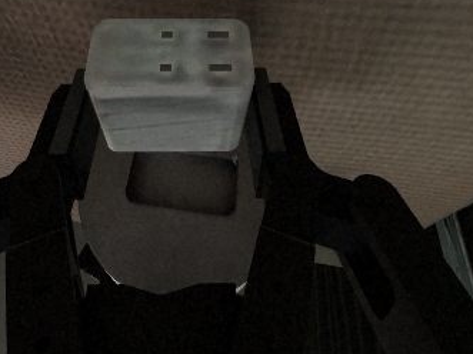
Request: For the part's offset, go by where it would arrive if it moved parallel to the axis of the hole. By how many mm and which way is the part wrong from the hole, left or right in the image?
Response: 3.8 mm left
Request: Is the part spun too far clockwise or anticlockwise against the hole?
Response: anticlockwise
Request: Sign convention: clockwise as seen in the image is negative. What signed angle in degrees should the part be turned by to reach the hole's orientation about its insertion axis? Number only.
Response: -8
